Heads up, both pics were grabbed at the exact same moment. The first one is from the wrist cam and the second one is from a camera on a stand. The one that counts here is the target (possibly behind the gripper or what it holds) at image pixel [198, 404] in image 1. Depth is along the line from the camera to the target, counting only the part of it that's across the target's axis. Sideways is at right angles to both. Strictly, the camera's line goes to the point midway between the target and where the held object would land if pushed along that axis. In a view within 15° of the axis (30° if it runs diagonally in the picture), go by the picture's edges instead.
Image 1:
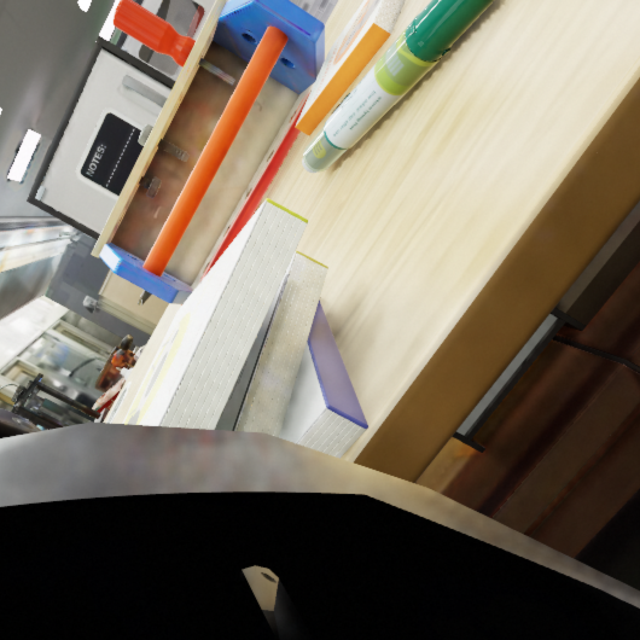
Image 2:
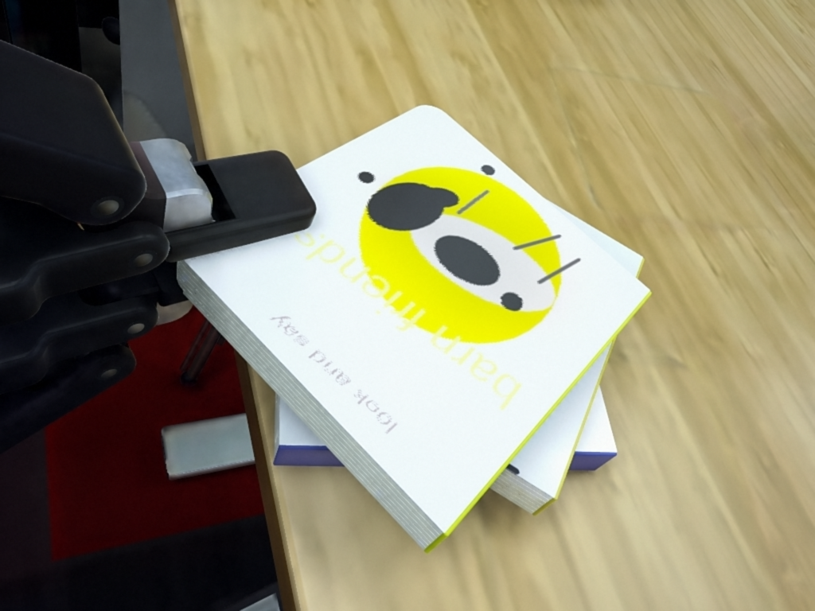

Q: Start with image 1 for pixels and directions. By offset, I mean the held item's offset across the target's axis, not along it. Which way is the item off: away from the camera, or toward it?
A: toward
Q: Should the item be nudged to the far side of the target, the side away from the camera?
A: Yes
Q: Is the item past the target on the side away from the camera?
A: No
